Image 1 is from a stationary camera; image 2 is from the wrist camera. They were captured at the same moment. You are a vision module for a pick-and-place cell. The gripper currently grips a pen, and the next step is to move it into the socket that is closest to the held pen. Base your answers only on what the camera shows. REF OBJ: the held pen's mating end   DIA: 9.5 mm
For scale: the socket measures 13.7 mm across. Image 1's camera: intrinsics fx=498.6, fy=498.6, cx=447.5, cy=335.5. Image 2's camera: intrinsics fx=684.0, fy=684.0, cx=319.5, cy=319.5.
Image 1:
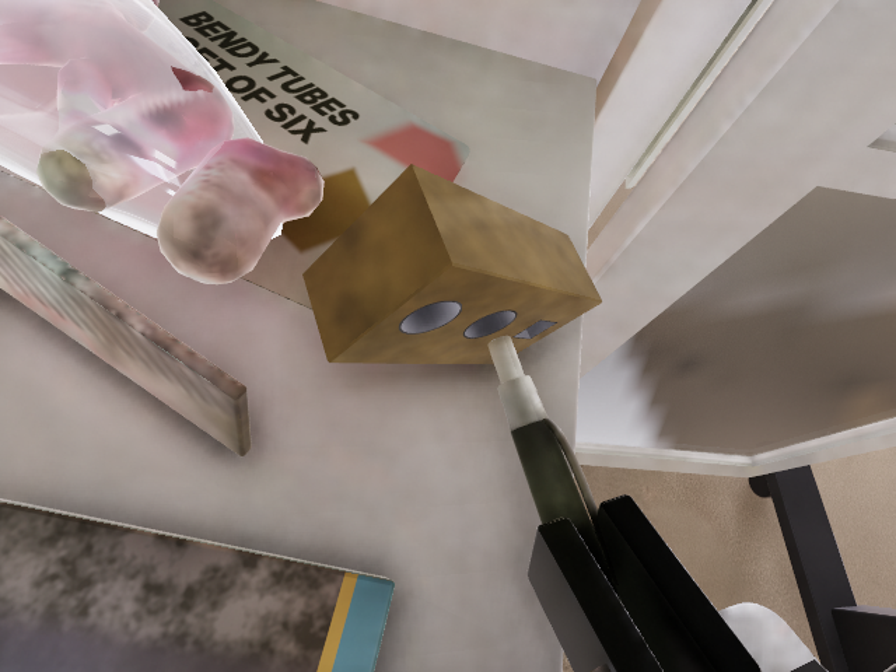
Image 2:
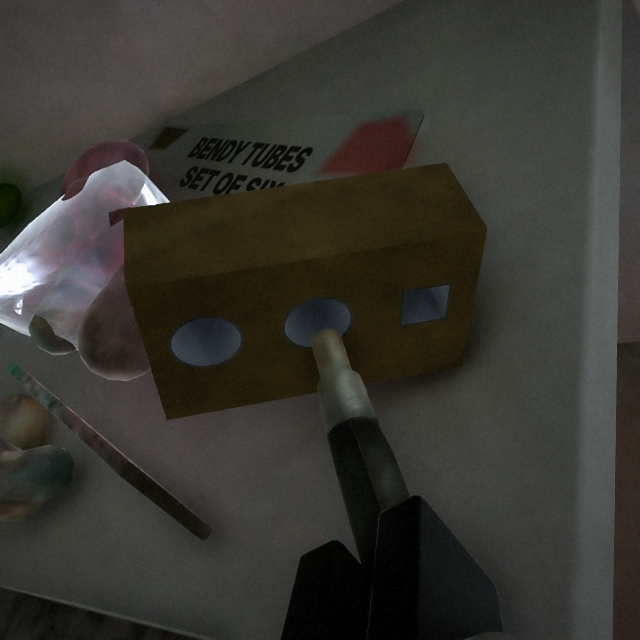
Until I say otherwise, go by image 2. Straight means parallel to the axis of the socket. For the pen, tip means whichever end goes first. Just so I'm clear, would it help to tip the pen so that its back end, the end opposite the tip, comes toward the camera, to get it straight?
Yes
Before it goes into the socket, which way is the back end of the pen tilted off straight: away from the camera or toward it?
The back end is tilted 4° away from the camera.
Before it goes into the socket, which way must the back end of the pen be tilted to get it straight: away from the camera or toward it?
The back end must be tilted 4° toward the camera.
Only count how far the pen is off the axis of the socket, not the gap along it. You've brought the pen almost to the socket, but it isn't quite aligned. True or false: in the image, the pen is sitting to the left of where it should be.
False
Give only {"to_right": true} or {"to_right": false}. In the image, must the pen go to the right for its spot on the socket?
{"to_right": false}
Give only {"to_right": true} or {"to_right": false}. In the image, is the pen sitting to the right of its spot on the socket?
{"to_right": true}
